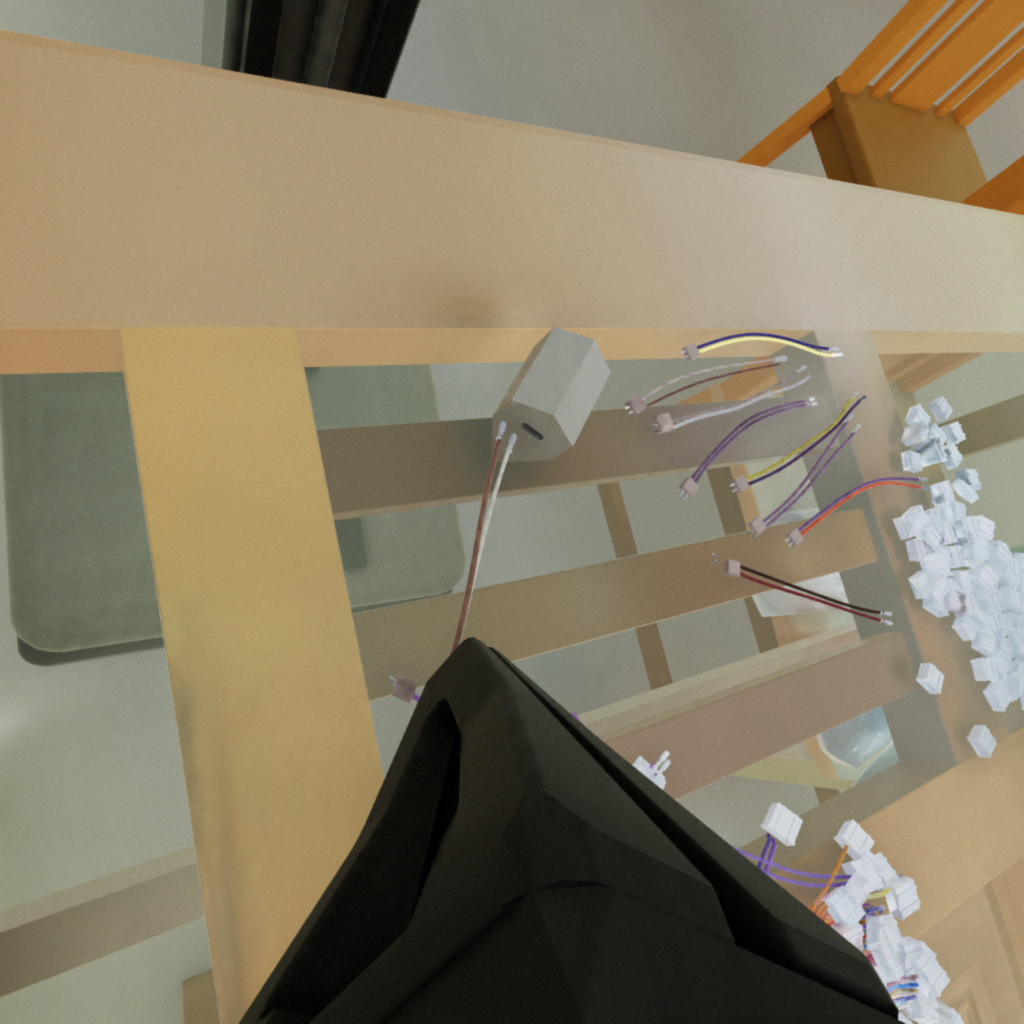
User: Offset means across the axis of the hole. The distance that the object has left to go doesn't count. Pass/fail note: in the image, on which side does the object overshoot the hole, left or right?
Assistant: Left
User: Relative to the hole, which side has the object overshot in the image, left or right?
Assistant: Left
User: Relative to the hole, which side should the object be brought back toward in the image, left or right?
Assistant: Right
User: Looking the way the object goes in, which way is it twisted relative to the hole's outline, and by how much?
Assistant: Clockwise, 17°
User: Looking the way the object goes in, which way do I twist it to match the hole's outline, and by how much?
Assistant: Counterclockwise, 17°
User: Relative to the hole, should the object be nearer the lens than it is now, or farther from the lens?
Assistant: Farther
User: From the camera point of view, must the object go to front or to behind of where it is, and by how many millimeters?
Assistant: To behind, 1.3 mm
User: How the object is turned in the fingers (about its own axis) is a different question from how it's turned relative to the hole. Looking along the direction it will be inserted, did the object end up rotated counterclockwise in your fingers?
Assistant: No
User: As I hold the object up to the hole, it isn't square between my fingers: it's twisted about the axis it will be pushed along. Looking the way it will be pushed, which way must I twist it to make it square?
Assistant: Counterclockwise
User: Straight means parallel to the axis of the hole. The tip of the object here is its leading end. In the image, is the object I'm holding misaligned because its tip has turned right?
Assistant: No
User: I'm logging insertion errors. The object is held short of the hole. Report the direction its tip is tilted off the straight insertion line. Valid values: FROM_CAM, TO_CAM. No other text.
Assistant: FROM_CAM
